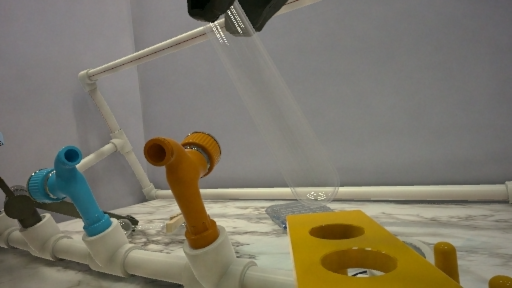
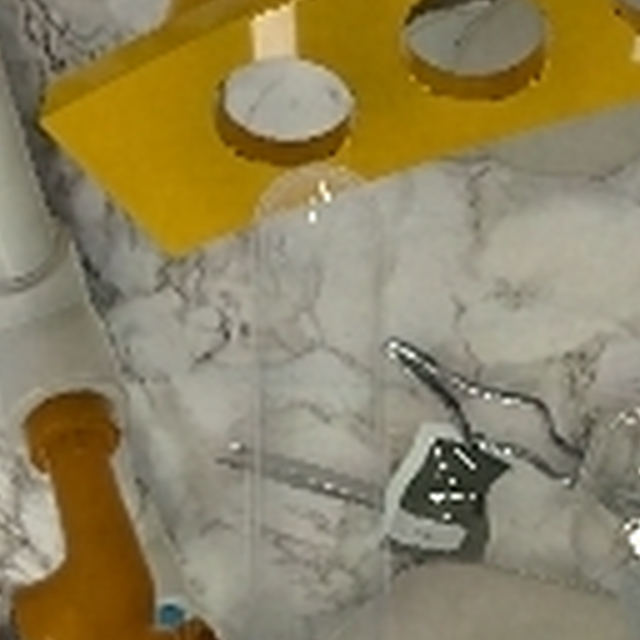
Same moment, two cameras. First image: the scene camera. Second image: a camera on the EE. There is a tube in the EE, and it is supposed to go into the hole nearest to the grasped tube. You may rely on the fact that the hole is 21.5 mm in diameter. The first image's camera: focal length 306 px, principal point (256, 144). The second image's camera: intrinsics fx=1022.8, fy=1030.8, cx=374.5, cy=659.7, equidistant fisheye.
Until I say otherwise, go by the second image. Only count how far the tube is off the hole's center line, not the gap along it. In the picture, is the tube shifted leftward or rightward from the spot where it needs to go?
It's shifted rightward.
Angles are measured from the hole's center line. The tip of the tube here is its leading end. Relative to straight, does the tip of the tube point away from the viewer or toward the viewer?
toward
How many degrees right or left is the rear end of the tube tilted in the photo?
3° right.
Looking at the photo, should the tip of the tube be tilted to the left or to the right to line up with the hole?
To the right.
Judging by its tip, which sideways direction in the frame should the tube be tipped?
Right
